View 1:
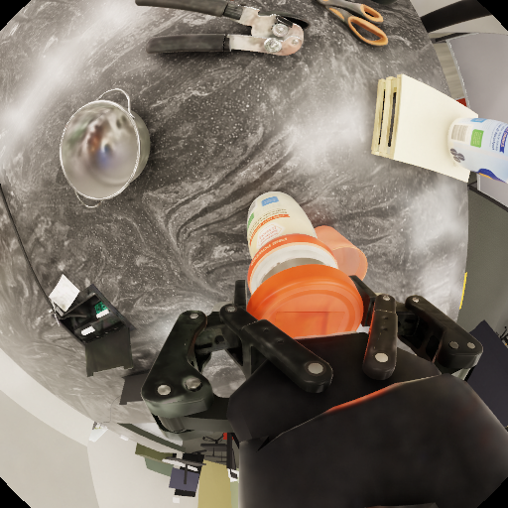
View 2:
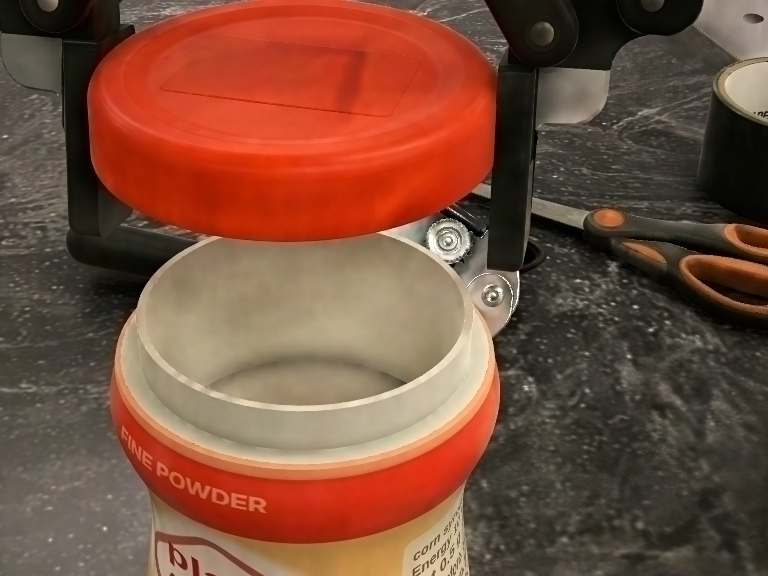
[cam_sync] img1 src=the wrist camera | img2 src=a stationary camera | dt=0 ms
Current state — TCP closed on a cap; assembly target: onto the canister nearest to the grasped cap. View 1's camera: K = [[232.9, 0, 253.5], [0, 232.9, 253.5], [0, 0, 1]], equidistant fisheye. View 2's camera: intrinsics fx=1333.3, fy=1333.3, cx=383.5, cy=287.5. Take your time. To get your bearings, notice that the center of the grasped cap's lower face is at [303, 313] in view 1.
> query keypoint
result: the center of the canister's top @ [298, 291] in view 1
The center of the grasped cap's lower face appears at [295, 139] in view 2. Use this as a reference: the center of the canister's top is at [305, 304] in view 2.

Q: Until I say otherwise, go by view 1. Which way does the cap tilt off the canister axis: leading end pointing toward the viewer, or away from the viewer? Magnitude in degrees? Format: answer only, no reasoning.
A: Away, 1 degree

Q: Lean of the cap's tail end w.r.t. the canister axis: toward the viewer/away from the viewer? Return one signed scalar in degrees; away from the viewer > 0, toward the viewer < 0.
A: -1

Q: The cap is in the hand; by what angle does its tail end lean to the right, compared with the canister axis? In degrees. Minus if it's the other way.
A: -1

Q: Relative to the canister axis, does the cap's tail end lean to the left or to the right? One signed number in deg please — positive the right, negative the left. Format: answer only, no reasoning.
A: -1

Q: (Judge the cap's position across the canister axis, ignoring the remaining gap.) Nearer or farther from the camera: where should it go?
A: farther

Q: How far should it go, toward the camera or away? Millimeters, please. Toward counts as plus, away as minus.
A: -8.0 mm
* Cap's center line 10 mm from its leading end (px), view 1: [306, 324]
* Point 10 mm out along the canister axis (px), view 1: [300, 300]
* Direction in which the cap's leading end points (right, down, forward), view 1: [-0.03, -0.48, 0.87]
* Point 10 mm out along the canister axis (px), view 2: [305, 260]
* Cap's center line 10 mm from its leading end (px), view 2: [294, 88]
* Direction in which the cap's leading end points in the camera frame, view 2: [-0.01, 0.84, 0.54]
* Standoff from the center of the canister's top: 3.12 cm
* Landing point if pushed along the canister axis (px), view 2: [297, 281]
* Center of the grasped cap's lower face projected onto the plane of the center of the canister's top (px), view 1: [294, 284]
